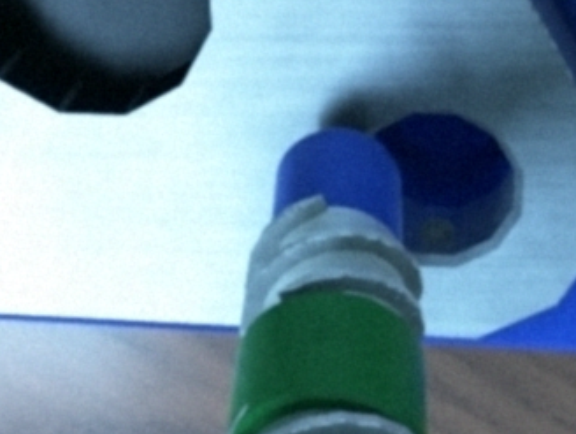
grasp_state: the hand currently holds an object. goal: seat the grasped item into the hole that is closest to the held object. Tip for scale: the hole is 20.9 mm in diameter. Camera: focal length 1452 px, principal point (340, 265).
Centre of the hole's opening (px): (433, 190)
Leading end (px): (338, 170)
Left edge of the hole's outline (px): (349, 170)
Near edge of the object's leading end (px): (349, 123)
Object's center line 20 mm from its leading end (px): (334, 261)
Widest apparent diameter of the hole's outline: 171 px
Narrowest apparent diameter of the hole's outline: 150 px
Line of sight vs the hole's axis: 28°
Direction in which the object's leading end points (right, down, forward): [0.02, -0.58, 0.81]
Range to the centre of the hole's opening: 19.0 cm
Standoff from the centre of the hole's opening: 4 mm
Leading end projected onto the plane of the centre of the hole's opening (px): (343, 155)
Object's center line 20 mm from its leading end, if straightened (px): (315, 248)
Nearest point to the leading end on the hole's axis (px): (430, 205)
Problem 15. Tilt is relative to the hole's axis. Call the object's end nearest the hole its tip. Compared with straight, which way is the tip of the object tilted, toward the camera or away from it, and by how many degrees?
Toward the camera, 4°
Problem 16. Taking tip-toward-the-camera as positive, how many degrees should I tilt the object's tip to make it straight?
-4 degrees
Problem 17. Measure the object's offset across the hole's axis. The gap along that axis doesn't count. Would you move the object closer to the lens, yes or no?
No
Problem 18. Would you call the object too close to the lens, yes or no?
Yes
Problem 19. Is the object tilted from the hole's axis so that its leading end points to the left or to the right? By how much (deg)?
7° left
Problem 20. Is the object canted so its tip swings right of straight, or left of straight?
Left
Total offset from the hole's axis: 13 mm
